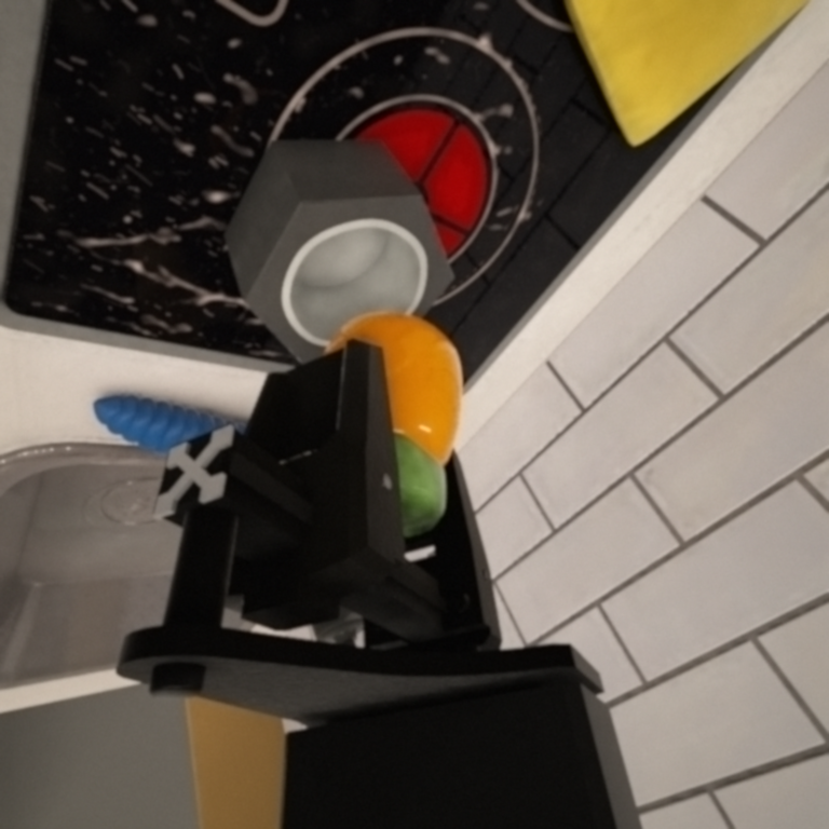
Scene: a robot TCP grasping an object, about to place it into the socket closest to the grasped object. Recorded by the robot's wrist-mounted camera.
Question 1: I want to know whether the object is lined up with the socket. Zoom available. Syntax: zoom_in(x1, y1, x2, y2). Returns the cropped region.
zoom_in(220, 140, 510, 430)
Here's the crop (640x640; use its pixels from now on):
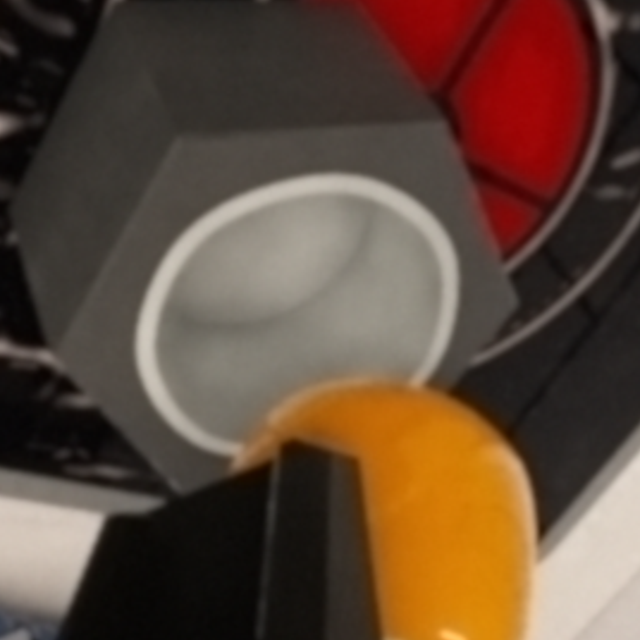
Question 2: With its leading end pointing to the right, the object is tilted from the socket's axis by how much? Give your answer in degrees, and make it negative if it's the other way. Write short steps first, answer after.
Leading end at (387, 457)
10 mm back along its center line: (376, 524)
If it were straight, that would be at (417, 515)
The difference has a component of 41.0 px to the left
At about 8.6 px/mm, that's 41.0 / 8.6 = 4.8 mm
Its back end leans asin(4.8 / 10) = 29° that way, so its leading end points to the right
So: 29
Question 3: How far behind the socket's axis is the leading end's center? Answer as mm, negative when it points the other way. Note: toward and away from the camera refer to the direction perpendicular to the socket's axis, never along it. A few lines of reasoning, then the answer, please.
Leading end at (387, 457), socket at (303, 331)
Gap along the axis ≈ 22.3 mm
Pushed straight in, it lands at (328, 343)
Its miss has a component of 22.2 px away from the viewer
Scale that way ≈ 5.89 px/mm
Offset = 22.2 / 5.89 = 3.8 mm
So: 3.8
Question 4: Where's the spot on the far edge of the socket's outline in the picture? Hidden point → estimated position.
(353, 426)
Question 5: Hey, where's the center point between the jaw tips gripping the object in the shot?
(337, 597)
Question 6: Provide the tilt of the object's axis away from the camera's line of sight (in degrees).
52
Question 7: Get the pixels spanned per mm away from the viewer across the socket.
6.0
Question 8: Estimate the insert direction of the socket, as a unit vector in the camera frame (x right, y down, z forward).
[-0.37, -0.74, 0.56]
